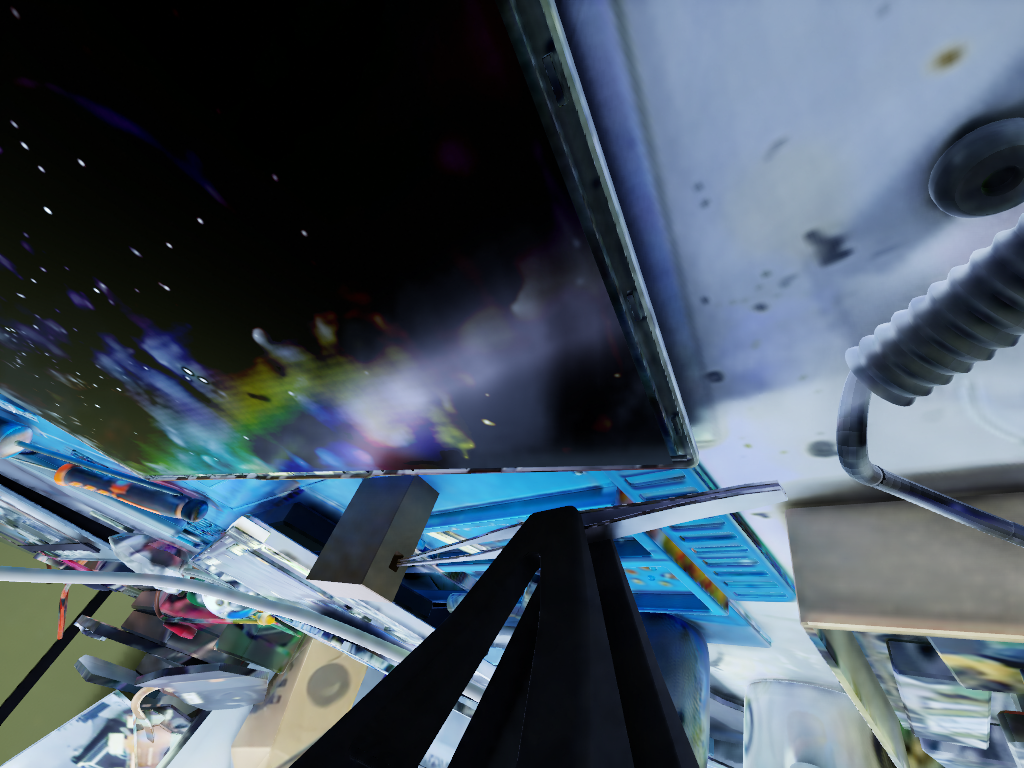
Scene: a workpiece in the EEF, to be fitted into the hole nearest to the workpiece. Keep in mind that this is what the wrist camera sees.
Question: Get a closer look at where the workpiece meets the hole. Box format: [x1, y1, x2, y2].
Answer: [360, 520, 460, 620]
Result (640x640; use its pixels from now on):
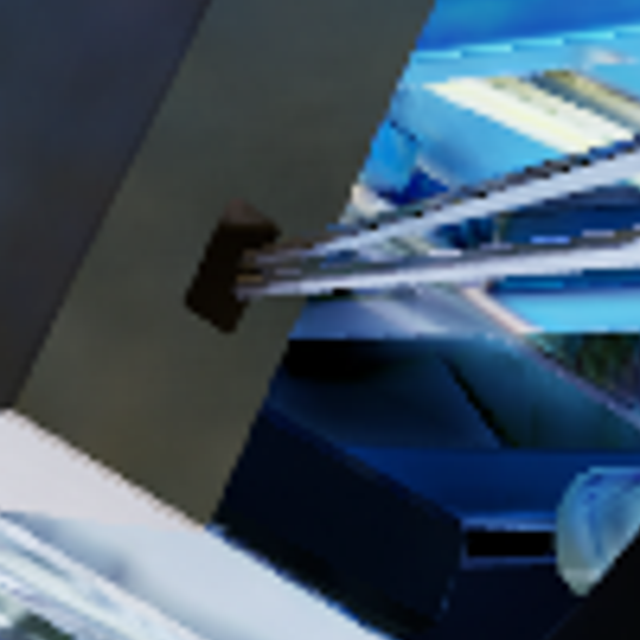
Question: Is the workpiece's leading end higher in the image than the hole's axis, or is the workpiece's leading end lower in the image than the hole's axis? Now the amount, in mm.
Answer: lower, 0.5 mm
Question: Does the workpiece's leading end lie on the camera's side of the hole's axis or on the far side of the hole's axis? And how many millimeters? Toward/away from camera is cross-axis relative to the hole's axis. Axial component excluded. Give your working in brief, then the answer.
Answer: Leading end at [242, 274], hole at [232, 265]
Gap along the axis ≈ 3.6 mm
Pushed straight in, it lands at [199, 272]
Its miss has a component of 31.3 px towards the camera
Scale that way ≈ 14.3 px/mm
Offset = 31.3 / 14.3 = 2.2 mm
Final answer: camera's side, 2.2 mm
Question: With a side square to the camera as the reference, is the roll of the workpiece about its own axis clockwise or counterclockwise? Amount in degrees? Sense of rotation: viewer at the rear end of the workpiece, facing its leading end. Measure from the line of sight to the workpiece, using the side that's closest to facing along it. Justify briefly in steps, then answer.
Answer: Across its leading end, its midline runs from [237, 297] to [248, 252]
Square to the camera, that would run from [244, 298] to [240, 251]
So it's rolled about 24° clockwise
Final answer: clockwise, 24°
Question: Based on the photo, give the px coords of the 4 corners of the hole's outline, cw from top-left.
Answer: [232, 192], [281, 227], [232, 338], [180, 304]
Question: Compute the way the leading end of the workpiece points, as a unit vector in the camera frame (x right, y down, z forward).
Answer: [-0.77, 0.34, 0.54]
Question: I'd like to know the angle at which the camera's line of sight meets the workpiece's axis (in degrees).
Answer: 38°
